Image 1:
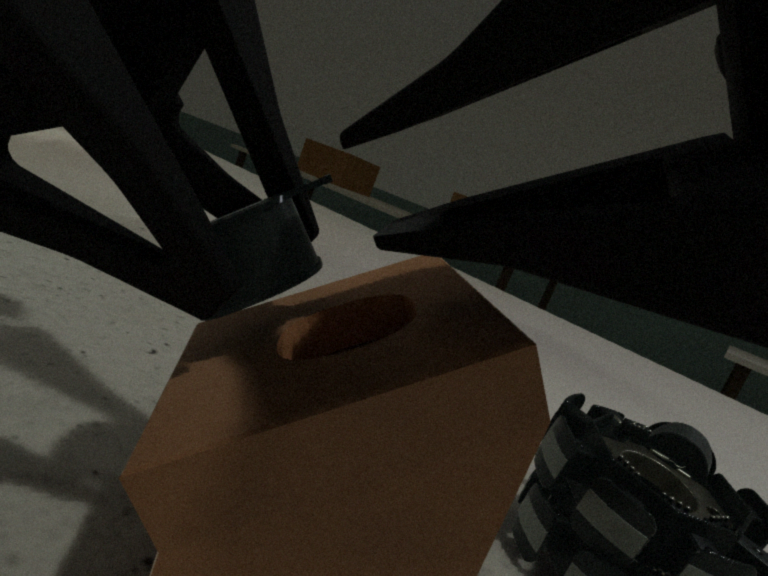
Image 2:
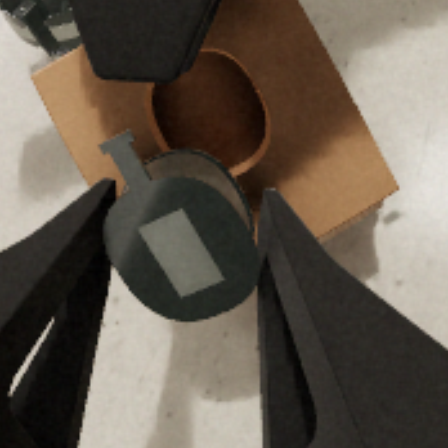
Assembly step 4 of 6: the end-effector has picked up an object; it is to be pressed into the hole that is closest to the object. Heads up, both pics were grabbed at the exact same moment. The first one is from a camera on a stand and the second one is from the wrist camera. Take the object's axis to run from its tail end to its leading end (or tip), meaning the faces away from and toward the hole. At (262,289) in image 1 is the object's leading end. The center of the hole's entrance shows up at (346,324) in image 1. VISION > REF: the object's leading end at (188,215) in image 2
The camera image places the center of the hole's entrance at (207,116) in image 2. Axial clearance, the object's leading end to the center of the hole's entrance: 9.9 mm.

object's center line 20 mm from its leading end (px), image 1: (227,216)
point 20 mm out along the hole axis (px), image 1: (321,244)
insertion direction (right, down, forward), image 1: [0.26, 0.91, 0.33]
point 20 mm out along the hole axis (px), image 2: (205,124)
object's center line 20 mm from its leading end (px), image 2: (181,254)
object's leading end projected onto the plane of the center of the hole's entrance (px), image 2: (190,204)
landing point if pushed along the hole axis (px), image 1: (275,324)

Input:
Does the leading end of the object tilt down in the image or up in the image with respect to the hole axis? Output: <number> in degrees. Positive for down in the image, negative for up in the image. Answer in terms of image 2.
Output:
-7

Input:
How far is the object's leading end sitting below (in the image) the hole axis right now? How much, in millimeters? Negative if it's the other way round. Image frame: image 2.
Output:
+23

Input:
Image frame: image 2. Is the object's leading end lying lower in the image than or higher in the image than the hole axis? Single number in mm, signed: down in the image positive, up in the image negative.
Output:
+23

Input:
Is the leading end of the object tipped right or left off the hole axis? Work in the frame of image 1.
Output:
right

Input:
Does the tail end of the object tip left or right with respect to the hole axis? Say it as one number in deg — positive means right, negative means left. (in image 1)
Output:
-6

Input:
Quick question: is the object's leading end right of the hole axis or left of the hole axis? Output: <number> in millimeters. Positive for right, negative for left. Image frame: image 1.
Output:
-16
